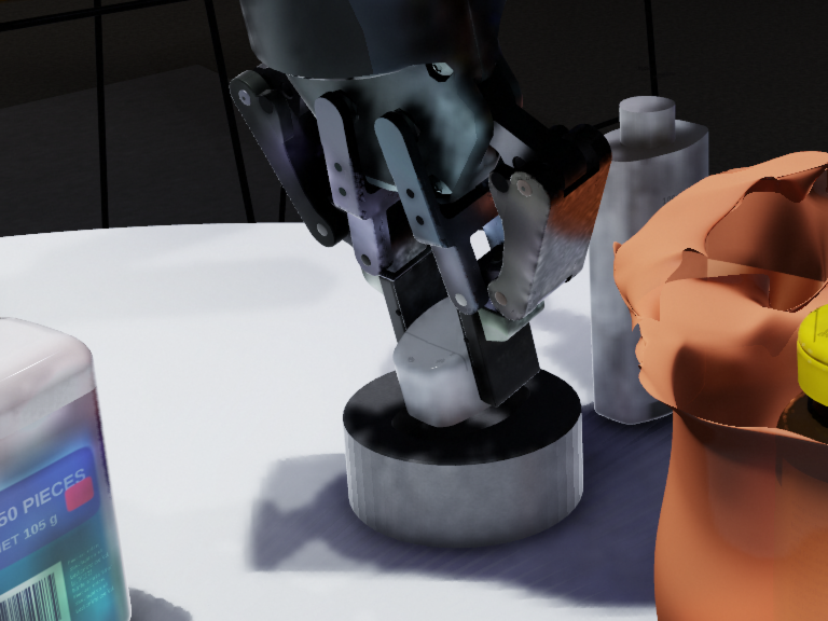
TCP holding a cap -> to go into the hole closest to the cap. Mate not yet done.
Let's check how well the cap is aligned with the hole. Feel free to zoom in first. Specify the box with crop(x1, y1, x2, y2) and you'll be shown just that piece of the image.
crop(360, 240, 620, 500)
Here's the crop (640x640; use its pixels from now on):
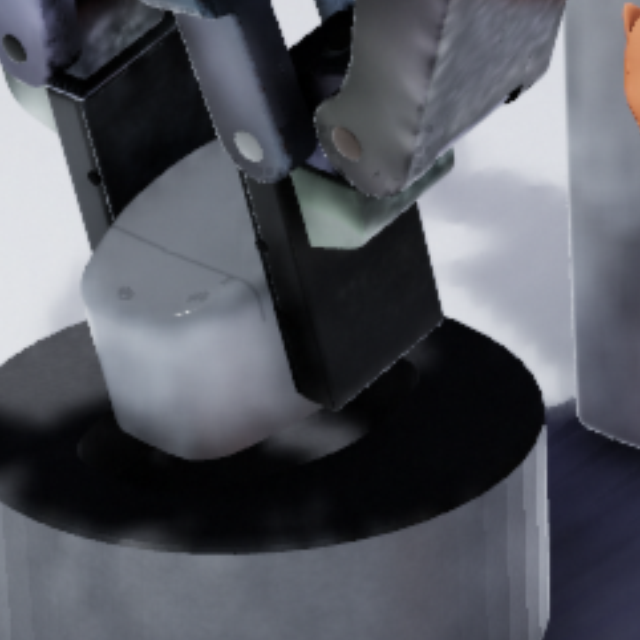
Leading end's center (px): (273, 343)
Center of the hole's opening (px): (249, 411)
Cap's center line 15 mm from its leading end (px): (249, 253)
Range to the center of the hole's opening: 61.4 cm
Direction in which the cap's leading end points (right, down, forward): [0.21, 0.78, 0.58]
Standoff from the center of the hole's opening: 9.3 mm
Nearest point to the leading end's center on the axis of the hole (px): (246, 347)
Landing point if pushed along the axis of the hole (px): (276, 407)

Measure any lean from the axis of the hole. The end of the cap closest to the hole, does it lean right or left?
It leans right.

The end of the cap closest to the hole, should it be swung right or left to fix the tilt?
It should be swung left.

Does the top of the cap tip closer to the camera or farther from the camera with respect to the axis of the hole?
Closer

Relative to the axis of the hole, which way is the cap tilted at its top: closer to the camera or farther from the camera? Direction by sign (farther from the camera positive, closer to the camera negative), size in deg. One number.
-13.1

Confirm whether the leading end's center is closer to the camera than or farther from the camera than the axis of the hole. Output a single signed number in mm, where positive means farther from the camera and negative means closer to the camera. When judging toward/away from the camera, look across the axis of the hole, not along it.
0.7
